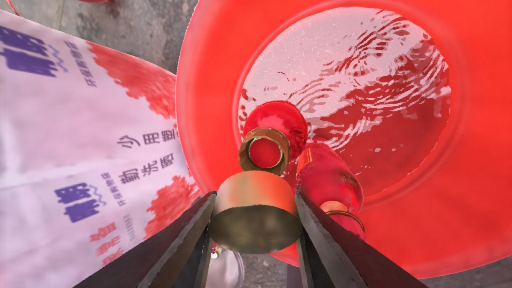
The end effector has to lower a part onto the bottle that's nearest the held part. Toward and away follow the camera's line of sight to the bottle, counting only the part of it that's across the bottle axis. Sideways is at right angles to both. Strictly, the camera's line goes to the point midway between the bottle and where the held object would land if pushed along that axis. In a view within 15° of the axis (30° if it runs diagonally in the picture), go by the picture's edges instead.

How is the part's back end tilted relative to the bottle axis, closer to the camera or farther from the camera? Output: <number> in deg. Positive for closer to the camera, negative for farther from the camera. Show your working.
Leading end at (255, 197)
20 mm back along its center line: (255, 229)
If it were straight, that would be at (245, 222)
The difference has a component of 4.0 px farther from the camera
At about 1.4 px/mm, that's 4.0 / 1.4 = 2.9 mm
Its back end leans asin(2.9 / 20) = 8° that way, so its leading end points closer to the camera
Final answer: -8
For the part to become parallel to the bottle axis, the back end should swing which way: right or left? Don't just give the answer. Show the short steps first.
Leading end at (255, 197)
20 mm back along its center line: (255, 229)
If it were straight, that would be at (245, 222)
The difference has a component of 11.7 px right
At about 1.94 px/mm, that's 11.7 / 1.94 = 6.0 mm
Its back end leans asin(6.0 / 20) = 17° that way, so its leading end points left
Final answer: left
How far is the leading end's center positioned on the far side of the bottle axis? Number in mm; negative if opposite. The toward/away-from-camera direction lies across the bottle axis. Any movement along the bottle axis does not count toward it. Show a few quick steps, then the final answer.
Leading end at (255, 197), bottle at (261, 159)
Gap along the axis ≈ 35.3 mm
Pushed straight on, it lands at (265, 171)
Its miss has a component of 8.9 px farther from the camera
Scale that way ≈ 1.05 px/mm
Offset = 8.9 / 1.05 = 8.5 mm
Final answer: +8.5
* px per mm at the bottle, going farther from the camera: 1.1
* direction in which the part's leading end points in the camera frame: [0.00, -0.54, 0.84]
